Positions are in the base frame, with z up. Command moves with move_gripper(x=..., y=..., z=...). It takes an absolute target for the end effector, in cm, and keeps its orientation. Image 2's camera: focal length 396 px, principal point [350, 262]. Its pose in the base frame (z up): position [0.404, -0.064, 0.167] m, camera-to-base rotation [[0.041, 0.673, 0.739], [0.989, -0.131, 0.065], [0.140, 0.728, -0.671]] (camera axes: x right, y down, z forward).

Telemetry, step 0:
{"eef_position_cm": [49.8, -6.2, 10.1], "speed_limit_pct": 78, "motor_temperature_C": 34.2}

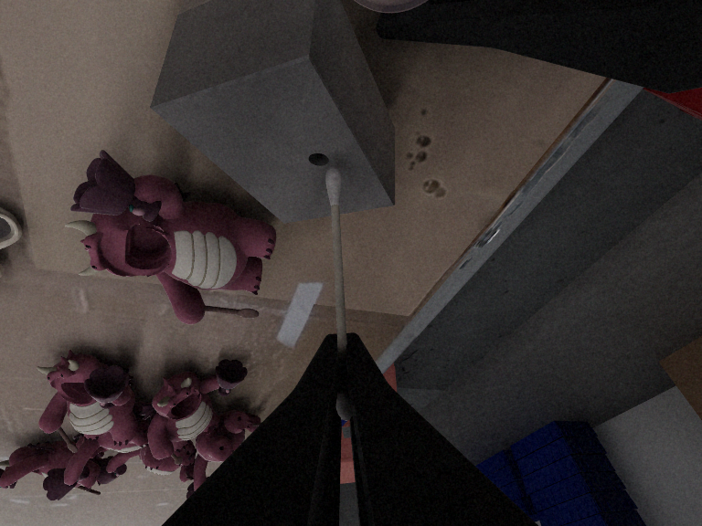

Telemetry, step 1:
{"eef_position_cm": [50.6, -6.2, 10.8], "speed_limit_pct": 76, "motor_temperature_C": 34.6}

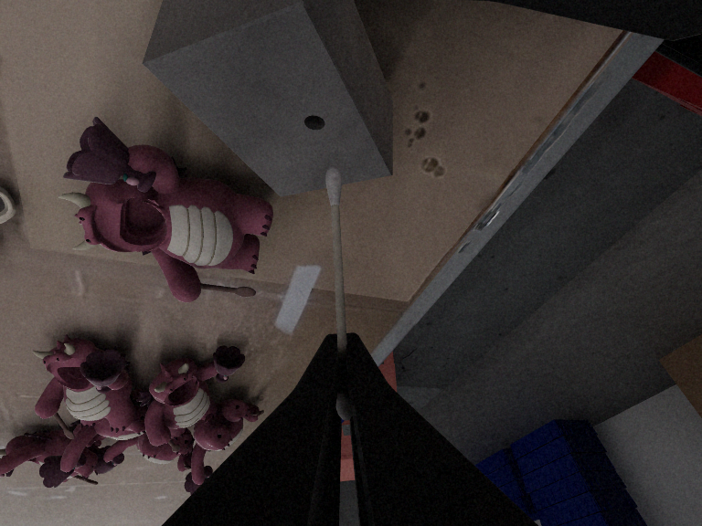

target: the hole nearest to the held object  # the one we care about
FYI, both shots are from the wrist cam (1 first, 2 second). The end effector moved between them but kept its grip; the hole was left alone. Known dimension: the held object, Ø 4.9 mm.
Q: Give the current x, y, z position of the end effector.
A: [50.6, -6.2, 10.8]
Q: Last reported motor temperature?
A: 34.6 C
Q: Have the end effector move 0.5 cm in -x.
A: move_gripper(x=50.1, y=-6.2, z=10.8)
